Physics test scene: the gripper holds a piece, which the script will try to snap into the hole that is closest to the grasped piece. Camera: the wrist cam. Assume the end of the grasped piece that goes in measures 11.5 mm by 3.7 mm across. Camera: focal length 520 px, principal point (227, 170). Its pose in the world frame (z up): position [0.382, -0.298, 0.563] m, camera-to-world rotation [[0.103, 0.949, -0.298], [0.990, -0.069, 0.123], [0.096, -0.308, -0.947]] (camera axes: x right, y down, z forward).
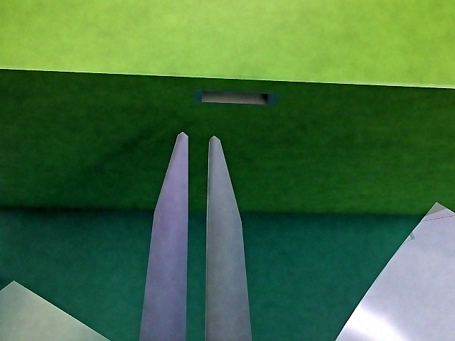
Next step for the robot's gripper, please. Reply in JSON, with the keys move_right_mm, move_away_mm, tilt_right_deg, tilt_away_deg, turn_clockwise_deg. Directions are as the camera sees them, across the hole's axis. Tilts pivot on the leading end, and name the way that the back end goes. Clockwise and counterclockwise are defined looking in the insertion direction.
{"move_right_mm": 6.6, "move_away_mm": 2.9, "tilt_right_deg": 0, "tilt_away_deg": -4, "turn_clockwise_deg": -1}
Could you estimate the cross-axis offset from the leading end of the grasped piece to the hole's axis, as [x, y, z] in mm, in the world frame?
[0.7, 6.8, -2.4]
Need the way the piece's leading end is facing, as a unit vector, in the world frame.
[-0.99, 0.10, 0.07]
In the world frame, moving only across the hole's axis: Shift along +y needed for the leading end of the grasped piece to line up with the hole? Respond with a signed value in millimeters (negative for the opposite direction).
6.8
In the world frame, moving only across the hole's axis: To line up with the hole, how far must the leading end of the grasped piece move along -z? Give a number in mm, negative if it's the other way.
2.4
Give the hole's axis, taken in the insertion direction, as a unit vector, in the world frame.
[-0.99, 0.10, 0.00]
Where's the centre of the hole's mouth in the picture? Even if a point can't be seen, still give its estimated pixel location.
(236, 98)
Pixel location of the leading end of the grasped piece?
(198, 132)
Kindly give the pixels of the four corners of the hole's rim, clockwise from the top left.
(202, 91), (271, 93), (267, 104), (201, 102)
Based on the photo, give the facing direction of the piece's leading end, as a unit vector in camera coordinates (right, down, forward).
[0.00, -0.97, 0.25]
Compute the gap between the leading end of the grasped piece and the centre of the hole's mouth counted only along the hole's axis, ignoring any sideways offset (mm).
8.0
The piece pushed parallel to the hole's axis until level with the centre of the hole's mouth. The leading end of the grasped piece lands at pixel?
(198, 90)
